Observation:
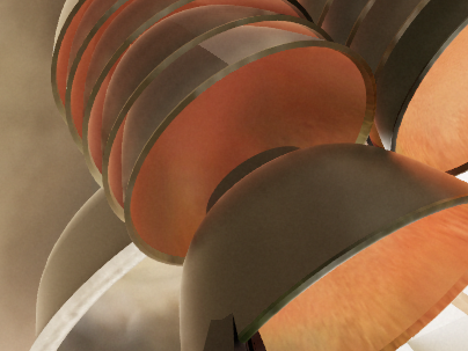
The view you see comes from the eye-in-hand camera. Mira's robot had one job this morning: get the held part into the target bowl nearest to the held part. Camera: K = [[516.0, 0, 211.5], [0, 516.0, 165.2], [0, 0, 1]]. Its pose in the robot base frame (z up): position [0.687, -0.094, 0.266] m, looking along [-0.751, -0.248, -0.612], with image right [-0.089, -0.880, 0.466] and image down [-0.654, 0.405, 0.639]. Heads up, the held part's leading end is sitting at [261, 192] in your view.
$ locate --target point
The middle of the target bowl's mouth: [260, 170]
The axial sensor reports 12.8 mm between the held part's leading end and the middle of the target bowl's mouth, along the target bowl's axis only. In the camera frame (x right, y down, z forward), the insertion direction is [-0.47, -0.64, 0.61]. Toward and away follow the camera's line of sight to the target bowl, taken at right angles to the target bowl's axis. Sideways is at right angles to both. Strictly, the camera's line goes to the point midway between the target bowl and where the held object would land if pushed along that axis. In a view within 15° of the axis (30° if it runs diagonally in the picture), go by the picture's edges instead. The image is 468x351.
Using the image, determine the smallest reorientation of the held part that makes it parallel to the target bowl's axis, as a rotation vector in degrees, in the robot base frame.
[2, 1, 0]

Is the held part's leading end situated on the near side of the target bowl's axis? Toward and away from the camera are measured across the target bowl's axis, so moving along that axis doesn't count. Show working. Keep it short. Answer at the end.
Leading end at [261, 192], target bowl at [260, 170]
Gap along the axis ≈ 12.8 mm
Pushed straight in, it lands at [245, 172]
Its miss has a component of 7.5 px to the near side
Scale that way ≈ 1.33 px/mm
Offset = 7.5 / 1.33 = 5.6 mm
Final answer: Yes

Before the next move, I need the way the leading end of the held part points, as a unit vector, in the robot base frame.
[0.02, -0.04, -1.00]

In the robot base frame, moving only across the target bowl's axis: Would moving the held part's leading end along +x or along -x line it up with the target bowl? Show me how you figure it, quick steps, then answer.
Move right ≈ 5.5 mm, along [0.38, -0.93, 0.00]
Move to the far side ≈ 5.6 mm, along [-0.93, -0.38, 0.00]
x: 5.5 × 0.38 + 5.6 × -0.93 = -3.1 mm
Final answer: -x

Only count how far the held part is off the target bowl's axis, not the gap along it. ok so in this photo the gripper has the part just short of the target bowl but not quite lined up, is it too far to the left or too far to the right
too far to the left

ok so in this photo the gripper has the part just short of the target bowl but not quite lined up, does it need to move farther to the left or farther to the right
farther to the right

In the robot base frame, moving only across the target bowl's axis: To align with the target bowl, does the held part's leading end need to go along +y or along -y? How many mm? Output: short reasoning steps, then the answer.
Move right ≈ 5.5 mm, along [0.38, -0.93, 0.00]
Move to the far side ≈ 5.6 mm, along [-0.93, -0.38, 0.00]
y: 5.5 × -0.93 + 5.6 × -0.38 = -7.2 mm
Final answer: 7.2 mm -y

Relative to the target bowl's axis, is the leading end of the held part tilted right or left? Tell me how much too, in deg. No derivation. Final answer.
2° right

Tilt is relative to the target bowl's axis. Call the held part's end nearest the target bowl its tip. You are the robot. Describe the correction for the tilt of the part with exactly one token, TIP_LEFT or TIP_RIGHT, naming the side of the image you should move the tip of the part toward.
TIP_LEFT

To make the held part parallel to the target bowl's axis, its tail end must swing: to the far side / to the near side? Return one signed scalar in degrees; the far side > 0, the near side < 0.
0

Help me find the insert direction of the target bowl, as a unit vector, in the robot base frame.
[0.00, 0.00, -1.00]

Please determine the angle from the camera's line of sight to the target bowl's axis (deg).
56

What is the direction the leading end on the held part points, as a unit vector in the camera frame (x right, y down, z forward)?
[-0.44, -0.66, 0.61]
